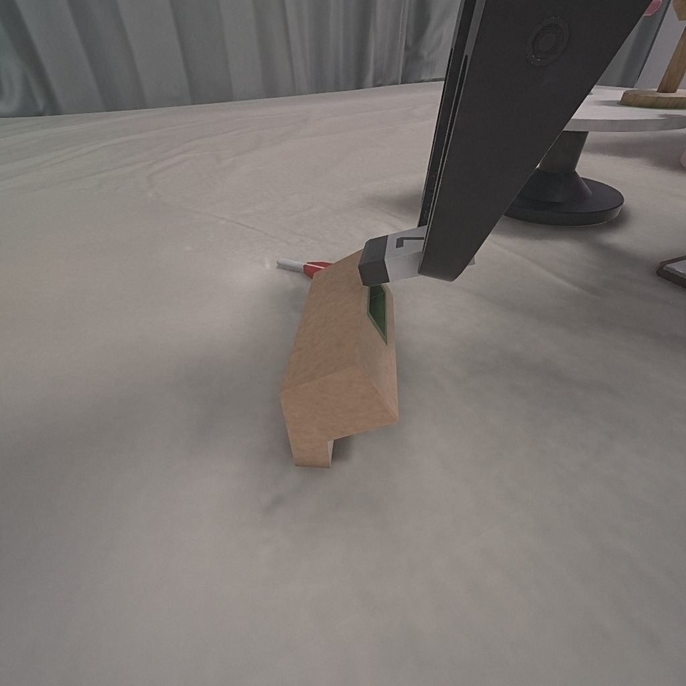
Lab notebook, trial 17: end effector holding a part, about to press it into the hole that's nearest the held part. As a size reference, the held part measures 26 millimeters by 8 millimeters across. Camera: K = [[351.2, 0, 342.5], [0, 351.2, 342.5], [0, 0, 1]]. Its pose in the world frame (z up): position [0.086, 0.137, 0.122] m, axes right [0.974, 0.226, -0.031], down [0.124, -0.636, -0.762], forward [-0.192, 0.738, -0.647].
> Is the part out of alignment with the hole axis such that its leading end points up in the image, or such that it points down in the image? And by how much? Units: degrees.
13 degrees up
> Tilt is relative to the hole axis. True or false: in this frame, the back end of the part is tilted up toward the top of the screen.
False
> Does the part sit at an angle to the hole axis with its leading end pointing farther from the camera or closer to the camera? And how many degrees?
4 degrees closer
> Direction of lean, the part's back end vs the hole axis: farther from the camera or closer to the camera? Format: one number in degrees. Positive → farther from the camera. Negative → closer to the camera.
4
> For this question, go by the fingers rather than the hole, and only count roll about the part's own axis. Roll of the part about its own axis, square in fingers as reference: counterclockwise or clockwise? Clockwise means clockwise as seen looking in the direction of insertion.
clockwise
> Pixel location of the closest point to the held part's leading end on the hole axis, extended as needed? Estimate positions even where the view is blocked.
[388, 296]
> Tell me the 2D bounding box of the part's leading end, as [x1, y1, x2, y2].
[356, 240, 370, 287]
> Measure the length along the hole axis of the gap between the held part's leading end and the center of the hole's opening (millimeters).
5
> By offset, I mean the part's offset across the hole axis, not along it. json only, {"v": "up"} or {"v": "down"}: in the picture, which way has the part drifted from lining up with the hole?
{"v": "up"}
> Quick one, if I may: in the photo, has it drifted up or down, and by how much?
Up, 15 mm
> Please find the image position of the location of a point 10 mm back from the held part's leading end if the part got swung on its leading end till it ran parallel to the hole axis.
[389, 249]
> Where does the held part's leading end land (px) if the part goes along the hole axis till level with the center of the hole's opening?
[352, 268]
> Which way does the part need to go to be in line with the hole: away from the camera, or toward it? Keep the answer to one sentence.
It needs to go away from the camera.
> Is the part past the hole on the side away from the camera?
No
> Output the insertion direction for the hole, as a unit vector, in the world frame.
[-0.87, -0.13, -0.48]
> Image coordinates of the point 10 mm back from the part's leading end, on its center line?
[392, 256]
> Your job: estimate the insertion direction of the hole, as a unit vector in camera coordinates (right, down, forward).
[-0.86, 0.34, 0.39]
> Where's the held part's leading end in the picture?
[364, 262]
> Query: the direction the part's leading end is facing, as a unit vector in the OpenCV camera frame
[-0.95, 0.16, 0.28]
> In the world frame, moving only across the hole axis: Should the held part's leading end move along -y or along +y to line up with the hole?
+y
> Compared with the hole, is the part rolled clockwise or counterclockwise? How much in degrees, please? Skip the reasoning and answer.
8 degrees clockwise
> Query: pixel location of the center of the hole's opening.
[377, 301]
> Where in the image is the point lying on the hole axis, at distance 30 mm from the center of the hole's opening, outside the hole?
[451, 269]
